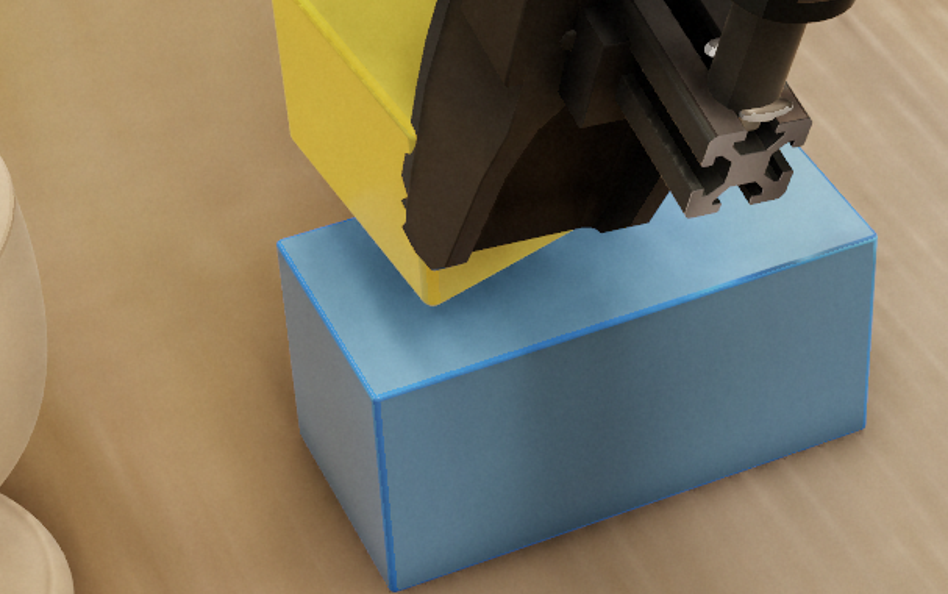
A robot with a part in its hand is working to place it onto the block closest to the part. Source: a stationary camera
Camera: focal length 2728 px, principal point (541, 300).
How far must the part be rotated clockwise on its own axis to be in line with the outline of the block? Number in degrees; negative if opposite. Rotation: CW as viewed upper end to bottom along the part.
10
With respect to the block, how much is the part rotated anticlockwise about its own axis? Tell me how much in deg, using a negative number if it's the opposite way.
10
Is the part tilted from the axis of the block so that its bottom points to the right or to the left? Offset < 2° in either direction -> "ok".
ok
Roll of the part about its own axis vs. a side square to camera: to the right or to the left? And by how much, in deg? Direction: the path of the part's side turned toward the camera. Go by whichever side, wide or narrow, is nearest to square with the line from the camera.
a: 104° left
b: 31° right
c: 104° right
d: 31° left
b
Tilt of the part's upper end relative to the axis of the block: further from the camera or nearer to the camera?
Nearer
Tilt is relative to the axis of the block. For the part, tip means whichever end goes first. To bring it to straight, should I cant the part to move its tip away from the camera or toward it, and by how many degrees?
Tip toward the camera, 14°
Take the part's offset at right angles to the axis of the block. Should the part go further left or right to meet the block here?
right
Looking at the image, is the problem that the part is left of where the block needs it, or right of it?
It's left of it.
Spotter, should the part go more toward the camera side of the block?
Yes
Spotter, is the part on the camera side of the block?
No
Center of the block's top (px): (576, 237)
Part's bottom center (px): (468, 161)
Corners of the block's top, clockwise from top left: (272, 239), (756, 93), (882, 235), (370, 401)
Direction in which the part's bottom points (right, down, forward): [0.01, 0.57, 0.82]
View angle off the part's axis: 38°
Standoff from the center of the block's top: 9.2 mm
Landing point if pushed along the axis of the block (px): (472, 226)
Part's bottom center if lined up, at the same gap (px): (574, 172)
